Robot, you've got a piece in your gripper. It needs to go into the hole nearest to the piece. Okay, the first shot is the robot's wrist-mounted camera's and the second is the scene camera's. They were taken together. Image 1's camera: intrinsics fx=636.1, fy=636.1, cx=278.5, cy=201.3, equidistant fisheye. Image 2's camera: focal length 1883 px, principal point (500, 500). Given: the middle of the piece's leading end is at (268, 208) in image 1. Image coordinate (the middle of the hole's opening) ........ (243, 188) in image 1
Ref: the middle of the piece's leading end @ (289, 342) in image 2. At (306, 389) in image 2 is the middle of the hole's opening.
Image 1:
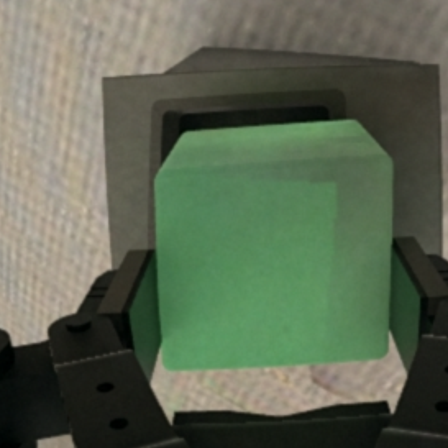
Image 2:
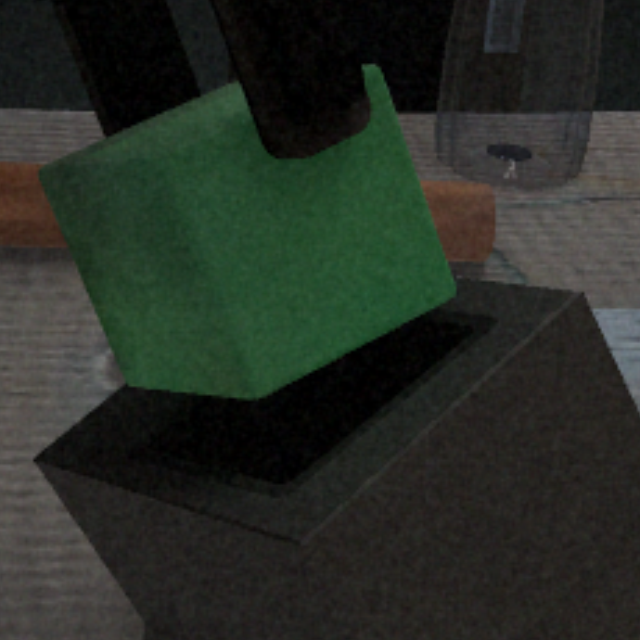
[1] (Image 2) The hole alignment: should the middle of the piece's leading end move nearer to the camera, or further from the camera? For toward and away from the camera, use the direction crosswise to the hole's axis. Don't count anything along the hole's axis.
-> nearer
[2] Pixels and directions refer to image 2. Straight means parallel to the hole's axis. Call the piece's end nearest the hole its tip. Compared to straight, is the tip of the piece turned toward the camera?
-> Yes
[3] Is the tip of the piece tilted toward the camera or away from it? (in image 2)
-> toward
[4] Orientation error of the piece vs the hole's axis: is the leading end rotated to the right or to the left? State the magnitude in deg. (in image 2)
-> 9° left
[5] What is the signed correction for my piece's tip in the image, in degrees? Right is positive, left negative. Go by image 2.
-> 9°
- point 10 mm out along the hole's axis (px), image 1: (240, 191)
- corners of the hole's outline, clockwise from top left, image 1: (152, 108), (333, 100), (337, 269), (160, 273)
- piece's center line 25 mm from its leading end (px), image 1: (270, 236)
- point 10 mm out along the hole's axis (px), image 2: (284, 351)
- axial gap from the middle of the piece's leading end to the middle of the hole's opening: 7 mm
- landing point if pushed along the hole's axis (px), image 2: (304, 368)
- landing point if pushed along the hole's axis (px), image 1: (269, 206)
